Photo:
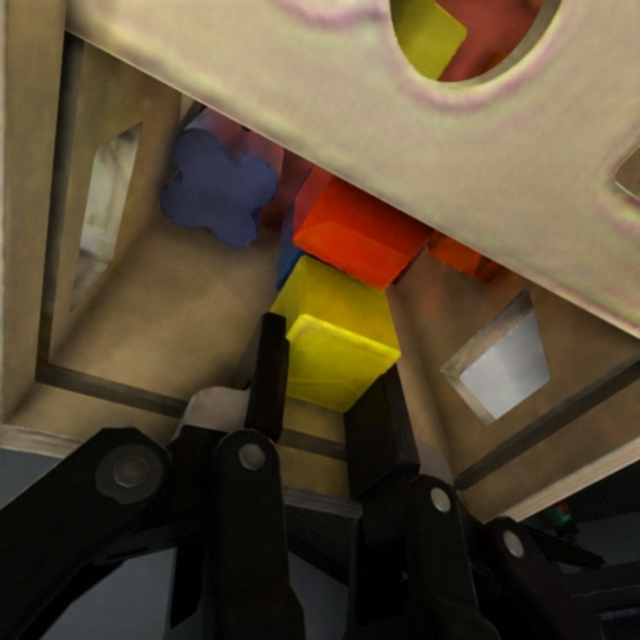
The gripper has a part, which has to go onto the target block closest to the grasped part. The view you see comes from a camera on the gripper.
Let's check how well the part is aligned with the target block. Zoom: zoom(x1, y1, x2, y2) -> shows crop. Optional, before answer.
zoom(220, 190, 460, 430)
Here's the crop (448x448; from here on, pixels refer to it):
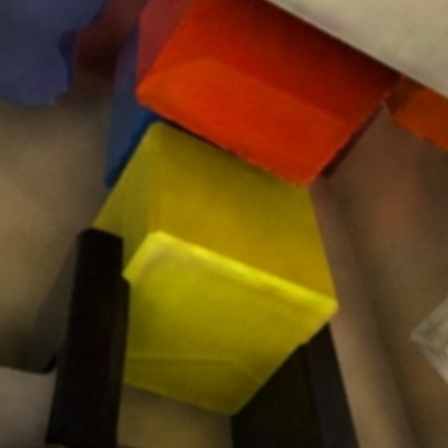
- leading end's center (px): (193, 217)
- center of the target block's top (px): (204, 161)
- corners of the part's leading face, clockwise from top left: (154, 116), (313, 188), (224, 298), (79, 244)
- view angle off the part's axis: 39 deg
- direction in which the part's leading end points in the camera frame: [-0.02, -0.66, 0.75]
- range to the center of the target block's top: 13.3 cm
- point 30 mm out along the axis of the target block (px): (213, 266)
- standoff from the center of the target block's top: 14 mm
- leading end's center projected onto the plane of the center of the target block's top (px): (190, 172)
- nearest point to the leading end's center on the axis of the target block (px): (208, 205)

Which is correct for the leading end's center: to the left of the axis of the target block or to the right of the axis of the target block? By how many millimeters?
left, 3 mm

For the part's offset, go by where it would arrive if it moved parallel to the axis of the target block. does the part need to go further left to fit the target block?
no

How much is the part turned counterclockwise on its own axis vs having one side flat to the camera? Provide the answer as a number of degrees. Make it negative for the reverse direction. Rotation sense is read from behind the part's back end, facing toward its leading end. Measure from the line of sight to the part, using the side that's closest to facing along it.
-31
